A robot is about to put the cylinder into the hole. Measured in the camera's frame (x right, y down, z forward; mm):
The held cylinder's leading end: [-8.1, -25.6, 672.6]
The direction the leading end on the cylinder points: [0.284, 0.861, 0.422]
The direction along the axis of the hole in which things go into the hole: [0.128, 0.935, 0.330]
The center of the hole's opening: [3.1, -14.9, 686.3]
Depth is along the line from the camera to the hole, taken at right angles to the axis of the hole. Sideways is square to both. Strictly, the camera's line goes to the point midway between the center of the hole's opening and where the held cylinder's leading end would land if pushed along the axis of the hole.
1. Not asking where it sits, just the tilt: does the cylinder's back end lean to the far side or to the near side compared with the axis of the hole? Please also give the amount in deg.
6° to the near side

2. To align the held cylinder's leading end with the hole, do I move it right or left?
Right

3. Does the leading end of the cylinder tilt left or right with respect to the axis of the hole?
Right

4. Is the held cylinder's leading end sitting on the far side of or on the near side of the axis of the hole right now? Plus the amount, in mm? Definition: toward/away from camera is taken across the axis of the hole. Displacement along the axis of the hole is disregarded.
8.9 mm to the near side
